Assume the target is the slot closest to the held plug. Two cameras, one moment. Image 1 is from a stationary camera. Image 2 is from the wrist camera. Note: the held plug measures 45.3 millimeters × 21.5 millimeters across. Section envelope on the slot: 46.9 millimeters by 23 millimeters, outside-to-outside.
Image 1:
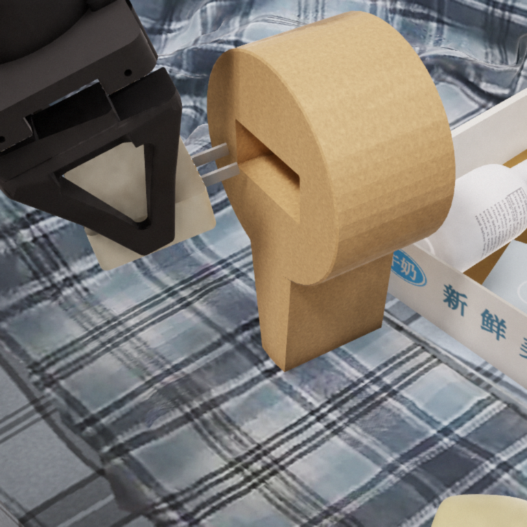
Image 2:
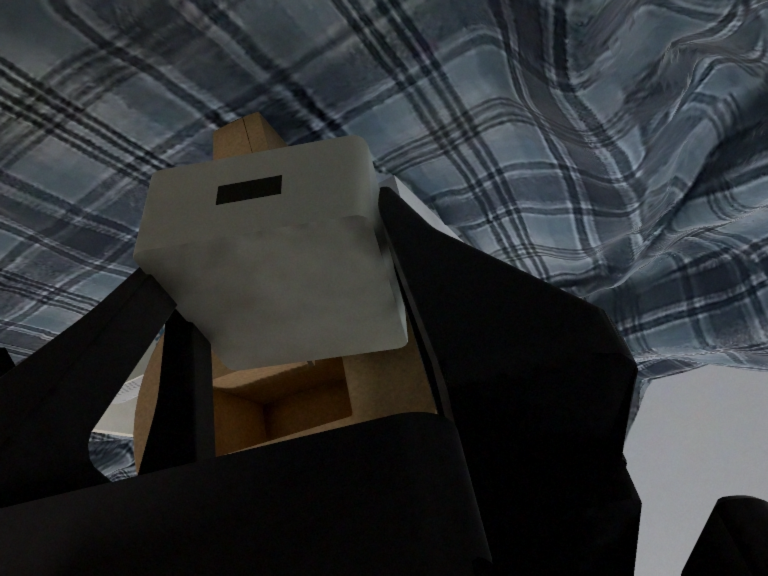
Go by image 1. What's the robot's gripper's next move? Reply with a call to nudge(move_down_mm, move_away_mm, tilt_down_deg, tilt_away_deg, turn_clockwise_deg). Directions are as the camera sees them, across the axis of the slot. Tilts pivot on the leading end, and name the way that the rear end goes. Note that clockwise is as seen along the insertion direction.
nudge(9.4, -21.1, -1, -16, -6)

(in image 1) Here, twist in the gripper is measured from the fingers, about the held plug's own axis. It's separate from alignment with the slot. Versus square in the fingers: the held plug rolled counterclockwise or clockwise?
clockwise
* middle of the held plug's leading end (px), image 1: (232, 158)
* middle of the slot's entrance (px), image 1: (266, 170)
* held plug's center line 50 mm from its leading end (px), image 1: (117, 203)
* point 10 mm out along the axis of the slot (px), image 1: (244, 179)
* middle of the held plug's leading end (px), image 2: (334, 354)
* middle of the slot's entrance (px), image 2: (271, 399)
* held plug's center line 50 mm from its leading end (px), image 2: (275, 241)
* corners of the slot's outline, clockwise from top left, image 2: (198, 384), (338, 336), (353, 415), (204, 460)
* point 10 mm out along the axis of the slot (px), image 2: (252, 392)
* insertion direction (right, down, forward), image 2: [0.34, 0.34, 0.88]
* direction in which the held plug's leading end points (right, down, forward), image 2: [0.18, 0.56, 0.81]
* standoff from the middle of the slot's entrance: 3 mm
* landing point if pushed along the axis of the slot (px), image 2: (338, 356)
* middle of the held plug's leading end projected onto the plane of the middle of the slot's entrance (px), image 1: (238, 156)

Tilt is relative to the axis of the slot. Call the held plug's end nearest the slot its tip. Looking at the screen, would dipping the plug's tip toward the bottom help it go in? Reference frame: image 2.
No

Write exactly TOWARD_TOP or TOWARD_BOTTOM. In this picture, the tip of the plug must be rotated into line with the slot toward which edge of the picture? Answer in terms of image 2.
TOWARD_TOP
